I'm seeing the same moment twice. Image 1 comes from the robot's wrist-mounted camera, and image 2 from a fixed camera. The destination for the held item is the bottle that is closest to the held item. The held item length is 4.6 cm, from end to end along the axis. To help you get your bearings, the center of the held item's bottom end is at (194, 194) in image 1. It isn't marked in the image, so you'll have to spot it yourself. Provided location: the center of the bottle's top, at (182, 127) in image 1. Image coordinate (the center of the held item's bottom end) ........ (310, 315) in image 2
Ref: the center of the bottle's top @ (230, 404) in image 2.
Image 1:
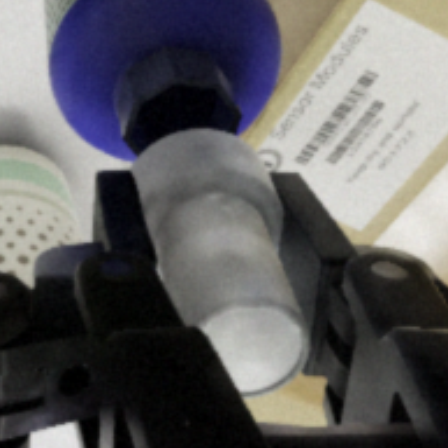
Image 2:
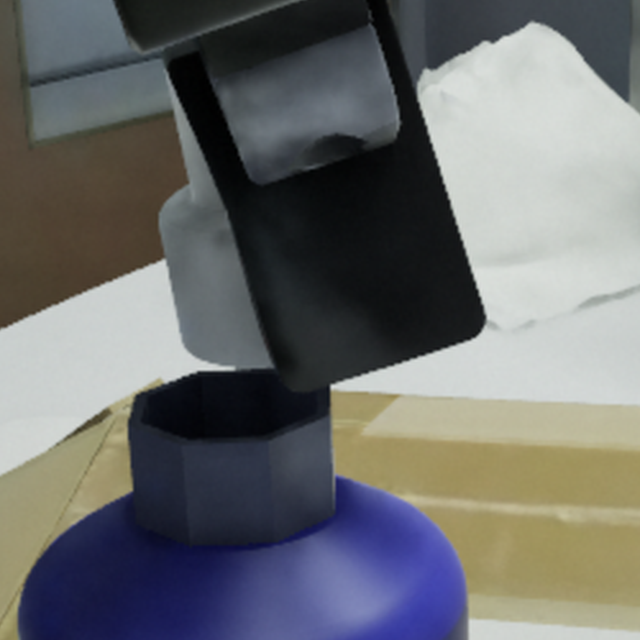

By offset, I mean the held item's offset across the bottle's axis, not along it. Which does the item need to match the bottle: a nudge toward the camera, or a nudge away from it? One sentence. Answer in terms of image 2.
It needs a nudge toward the camera.
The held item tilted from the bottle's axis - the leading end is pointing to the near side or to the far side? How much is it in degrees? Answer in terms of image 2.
2° to the far side
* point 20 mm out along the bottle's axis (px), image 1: (201, 192)
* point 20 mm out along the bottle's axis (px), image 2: (218, 230)
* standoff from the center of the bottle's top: 9 mm
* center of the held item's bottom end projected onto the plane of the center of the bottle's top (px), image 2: (314, 388)
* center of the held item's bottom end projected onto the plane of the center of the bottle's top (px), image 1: (187, 167)
